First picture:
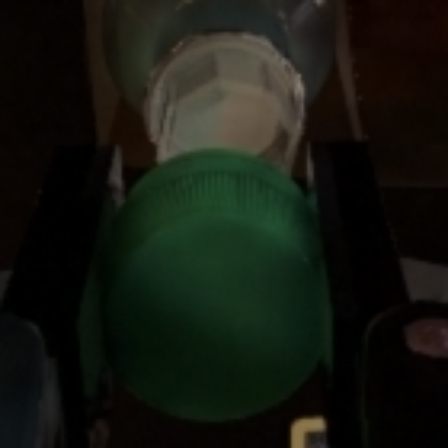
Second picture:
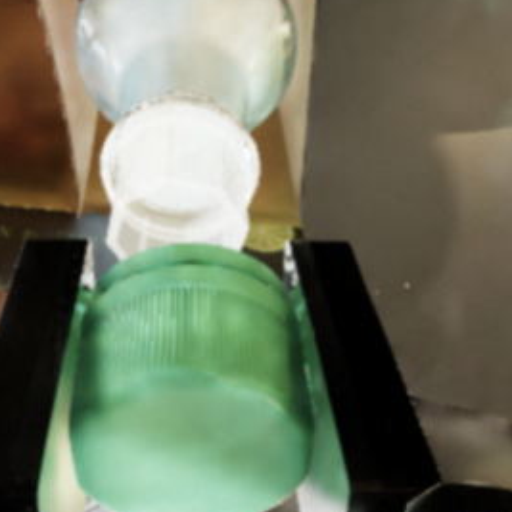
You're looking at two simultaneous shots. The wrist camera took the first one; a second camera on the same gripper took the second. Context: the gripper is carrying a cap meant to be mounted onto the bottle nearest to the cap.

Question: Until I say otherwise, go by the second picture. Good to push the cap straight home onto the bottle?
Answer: No. Shift the cap 0.0021 m to the left and 0.0040 m away from the viewer. Then push it straight on.
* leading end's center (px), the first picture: [216, 243]
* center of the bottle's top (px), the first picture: [228, 147]
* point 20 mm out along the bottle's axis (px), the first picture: [232, 203]
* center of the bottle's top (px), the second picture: [176, 235]
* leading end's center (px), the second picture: [189, 325]
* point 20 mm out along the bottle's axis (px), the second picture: [172, 333]
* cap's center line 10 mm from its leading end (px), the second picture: [190, 390]
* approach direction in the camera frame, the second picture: [0.00, -0.62, 0.79]
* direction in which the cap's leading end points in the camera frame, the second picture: [-0.03, -0.62, 0.79]
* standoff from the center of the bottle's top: 0.0225 m
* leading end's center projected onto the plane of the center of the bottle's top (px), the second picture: [192, 213]
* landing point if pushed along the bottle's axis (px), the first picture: [214, 174]
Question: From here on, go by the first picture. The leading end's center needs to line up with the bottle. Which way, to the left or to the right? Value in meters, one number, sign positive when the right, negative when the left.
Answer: 0.0023
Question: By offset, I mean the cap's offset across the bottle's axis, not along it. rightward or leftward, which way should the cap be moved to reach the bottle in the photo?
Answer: rightward
